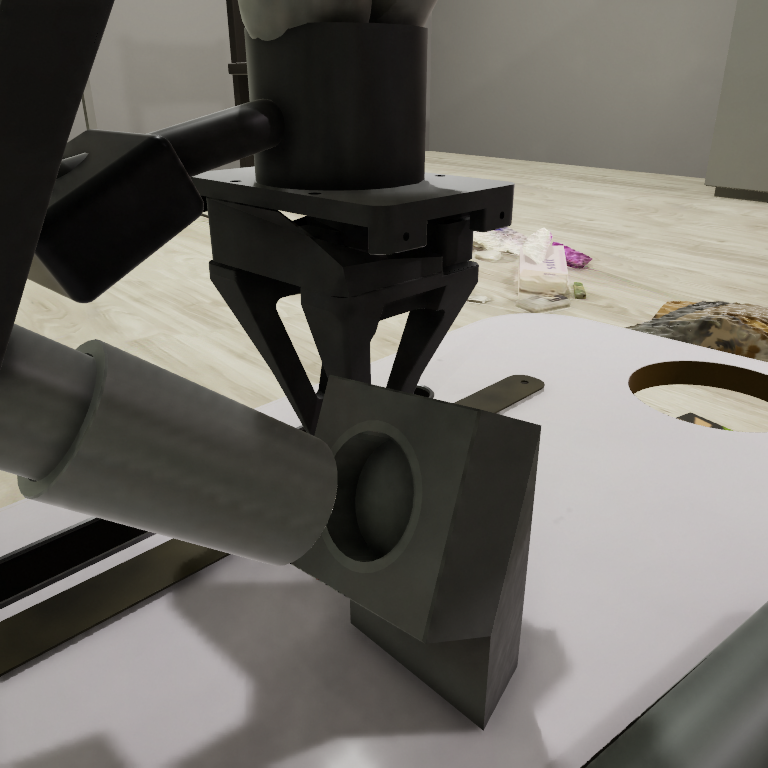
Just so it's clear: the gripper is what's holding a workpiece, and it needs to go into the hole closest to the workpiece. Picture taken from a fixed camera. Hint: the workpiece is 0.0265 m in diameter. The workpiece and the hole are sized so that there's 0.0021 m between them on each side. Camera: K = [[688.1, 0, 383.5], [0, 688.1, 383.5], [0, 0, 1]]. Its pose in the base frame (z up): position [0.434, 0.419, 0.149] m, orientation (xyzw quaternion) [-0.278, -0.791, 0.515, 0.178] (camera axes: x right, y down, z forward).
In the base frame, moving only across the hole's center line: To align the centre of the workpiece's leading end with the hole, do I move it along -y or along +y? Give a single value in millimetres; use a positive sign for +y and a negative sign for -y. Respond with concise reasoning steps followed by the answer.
Move down in the image ≈ -2.4 mm, along [0.42, 0.37, -0.83]
Move farther from the camera ≈ 7.4 mm, along [0.17, -0.93, -0.33]
y: -2.4 × 0.37 + 7.4 × -0.93 = -7.8 mm
Answer: -7.8

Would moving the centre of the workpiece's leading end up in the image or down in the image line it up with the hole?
Up

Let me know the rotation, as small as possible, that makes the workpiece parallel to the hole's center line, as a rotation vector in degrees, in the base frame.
[-2, 11, 4]

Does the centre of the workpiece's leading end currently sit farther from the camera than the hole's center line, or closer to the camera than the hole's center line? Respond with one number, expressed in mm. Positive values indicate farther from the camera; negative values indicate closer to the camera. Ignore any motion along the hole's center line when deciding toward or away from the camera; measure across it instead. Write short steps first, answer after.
Leading end at [292, 499], hole at [365, 494]
Gap along the axis ≈ 27.3 mm
Pushed straight in, it lands at [387, 507]
Its miss has a component of 22.6 px closer to the camera
Scale that way ≈ 3.03 px/mm
Offset = 22.6 / 3.03 = 7.5 mm
Answer: -7.5

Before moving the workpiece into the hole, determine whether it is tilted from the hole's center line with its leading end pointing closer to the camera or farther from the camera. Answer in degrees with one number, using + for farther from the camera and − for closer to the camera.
0

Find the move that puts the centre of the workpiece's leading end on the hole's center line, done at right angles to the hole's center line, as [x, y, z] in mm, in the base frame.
[0.3, -7.8, -0.5]

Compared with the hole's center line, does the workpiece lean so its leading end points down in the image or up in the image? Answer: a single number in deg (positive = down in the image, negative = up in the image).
12

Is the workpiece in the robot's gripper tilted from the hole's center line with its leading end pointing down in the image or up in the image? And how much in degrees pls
12° down
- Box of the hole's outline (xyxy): [323, 430, 413, 561]
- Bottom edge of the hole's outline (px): [359, 561]
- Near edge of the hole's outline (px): [413, 499]
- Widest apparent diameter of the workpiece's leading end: 135 px
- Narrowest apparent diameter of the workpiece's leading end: 79 px
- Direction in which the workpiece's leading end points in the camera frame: [0.67, 0.38, 0.64]
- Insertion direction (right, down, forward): [0.70, 0.18, 0.69]
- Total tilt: 12°
